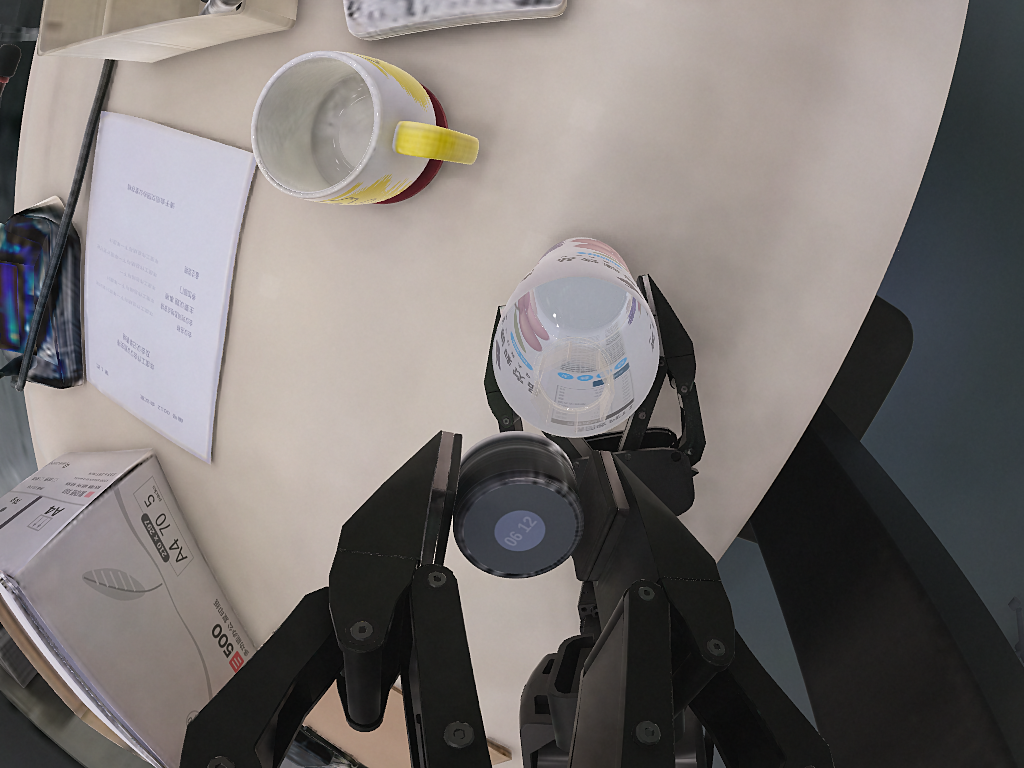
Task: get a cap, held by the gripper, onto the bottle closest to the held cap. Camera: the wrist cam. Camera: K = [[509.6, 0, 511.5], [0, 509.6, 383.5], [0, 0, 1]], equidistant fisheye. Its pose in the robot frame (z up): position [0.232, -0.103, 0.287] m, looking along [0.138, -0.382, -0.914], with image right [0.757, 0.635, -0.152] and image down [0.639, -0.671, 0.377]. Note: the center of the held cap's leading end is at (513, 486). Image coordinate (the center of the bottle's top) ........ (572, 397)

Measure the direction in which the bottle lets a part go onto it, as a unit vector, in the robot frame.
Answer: [0.00, 0.00, -1.00]

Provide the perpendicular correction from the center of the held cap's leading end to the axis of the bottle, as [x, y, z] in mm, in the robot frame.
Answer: [3.3, 16.0, 0.0]

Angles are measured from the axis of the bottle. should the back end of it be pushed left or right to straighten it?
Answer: left

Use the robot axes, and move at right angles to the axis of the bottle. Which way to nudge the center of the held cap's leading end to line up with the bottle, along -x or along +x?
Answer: +x

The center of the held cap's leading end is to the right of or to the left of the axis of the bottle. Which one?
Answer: Left

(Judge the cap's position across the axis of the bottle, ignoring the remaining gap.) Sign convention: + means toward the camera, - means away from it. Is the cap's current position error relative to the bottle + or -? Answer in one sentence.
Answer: The error is -.

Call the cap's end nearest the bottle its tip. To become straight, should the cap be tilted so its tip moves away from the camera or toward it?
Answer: It should be tilted so its tip moves toward the camera.

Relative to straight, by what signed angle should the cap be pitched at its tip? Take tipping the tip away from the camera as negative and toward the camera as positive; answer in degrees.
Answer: +5°

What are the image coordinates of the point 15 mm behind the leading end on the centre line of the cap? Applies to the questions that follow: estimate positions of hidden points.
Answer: (518, 518)

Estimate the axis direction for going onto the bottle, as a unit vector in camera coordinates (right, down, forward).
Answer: [0.15, -0.38, 0.91]

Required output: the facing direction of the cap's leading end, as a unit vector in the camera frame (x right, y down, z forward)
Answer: [-0.07, -0.33, 0.94]

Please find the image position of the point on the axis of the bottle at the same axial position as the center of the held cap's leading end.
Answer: (565, 455)

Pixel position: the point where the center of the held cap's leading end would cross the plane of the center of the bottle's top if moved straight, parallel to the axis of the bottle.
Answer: (530, 423)

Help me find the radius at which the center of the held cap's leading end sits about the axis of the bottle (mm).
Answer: 16

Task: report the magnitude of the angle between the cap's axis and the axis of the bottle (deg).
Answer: 13
